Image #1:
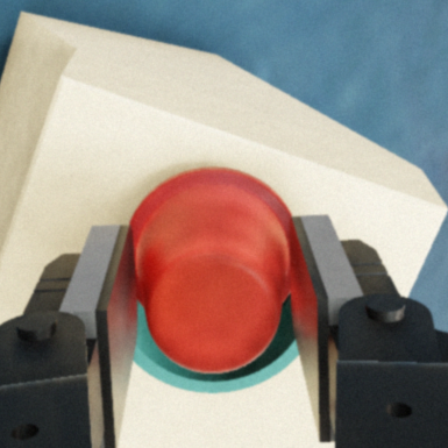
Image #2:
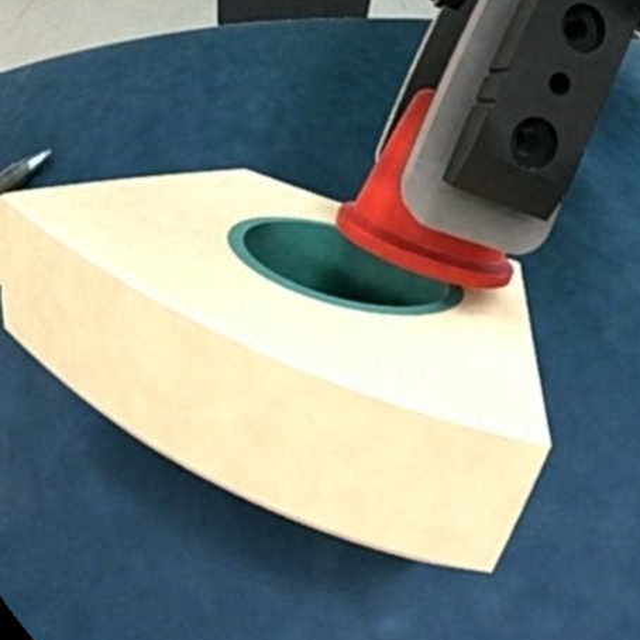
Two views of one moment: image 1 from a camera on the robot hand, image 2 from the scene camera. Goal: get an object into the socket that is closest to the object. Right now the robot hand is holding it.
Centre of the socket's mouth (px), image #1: [215, 299]
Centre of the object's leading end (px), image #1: [212, 250]
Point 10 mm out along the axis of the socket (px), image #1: [216, 325]
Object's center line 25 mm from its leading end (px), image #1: [213, 311]
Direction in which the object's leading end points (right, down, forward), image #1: [-0.05, -0.20, 0.98]
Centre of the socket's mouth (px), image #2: [347, 257]
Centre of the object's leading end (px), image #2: [423, 248]
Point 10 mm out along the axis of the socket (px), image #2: [361, 203]
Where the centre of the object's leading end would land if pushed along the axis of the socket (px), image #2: [416, 272]
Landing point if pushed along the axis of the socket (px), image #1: [212, 239]
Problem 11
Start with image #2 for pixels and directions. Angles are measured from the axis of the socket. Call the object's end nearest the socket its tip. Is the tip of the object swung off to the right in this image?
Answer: No.
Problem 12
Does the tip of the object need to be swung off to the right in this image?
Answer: Yes.
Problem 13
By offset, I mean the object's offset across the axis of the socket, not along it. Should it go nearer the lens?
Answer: Yes
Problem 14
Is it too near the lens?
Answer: No
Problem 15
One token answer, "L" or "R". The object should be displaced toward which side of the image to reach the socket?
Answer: L
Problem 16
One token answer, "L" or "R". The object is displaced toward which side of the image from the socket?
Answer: R
